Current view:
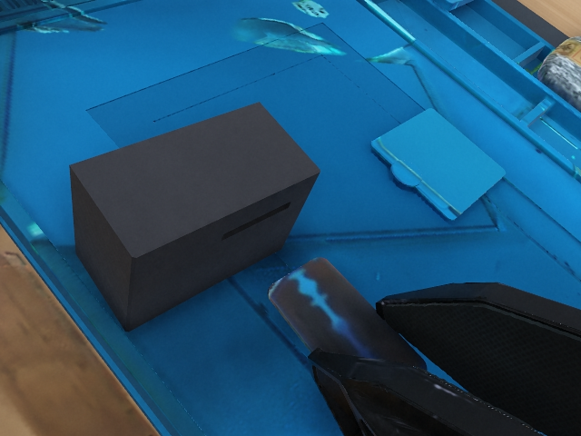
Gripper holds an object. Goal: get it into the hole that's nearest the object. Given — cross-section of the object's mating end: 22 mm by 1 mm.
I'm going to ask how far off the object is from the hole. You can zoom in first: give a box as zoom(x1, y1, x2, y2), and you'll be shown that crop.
zoom(170, 130, 430, 390)
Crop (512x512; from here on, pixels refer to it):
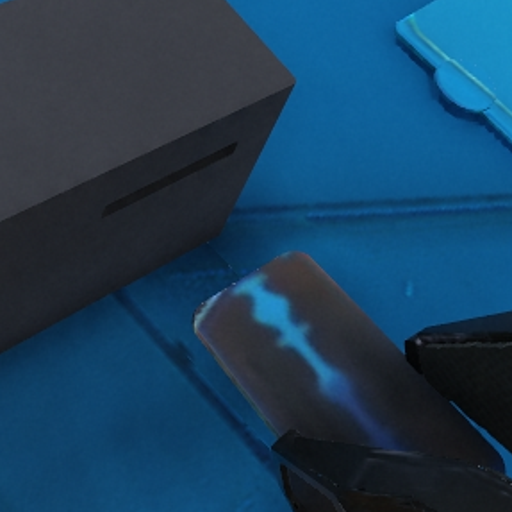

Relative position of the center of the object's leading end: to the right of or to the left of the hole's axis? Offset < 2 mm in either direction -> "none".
none

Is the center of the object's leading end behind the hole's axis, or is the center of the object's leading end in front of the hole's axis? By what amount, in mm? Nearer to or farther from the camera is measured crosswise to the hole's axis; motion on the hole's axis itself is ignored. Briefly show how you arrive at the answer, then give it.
Leading end at (242, 277), hole at (172, 178)
Gap along the axis ≈ 18.8 mm
Pushed straight in, it lands at (159, 173)
Its miss has a component of 12.4 px toward the viewer
Scale that way ≈ 2.59 px/mm
Offset = 12.4 / 2.59 = 4.8 mm
Answer: in front, 4.8 mm

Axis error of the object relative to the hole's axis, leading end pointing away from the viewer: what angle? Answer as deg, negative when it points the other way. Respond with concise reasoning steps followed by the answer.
If it were straight, the object would be seen about 76° from end-on
It's seen about 73° from end-on
Its rear end leans 76 - 73 = 3° toward the viewer, so its leading end points away from the viewer
Answer: +3

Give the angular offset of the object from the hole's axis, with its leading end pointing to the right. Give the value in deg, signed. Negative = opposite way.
-1

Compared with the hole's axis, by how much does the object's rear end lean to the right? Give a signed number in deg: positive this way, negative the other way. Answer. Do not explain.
+1

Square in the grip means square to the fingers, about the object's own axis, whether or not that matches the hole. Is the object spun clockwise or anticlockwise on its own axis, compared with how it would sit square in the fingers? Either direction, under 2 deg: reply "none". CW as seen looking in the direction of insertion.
none

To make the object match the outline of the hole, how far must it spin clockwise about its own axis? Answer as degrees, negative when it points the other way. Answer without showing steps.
+1

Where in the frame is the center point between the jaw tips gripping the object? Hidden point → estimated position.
(350, 398)

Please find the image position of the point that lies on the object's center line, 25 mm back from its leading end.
(369, 428)
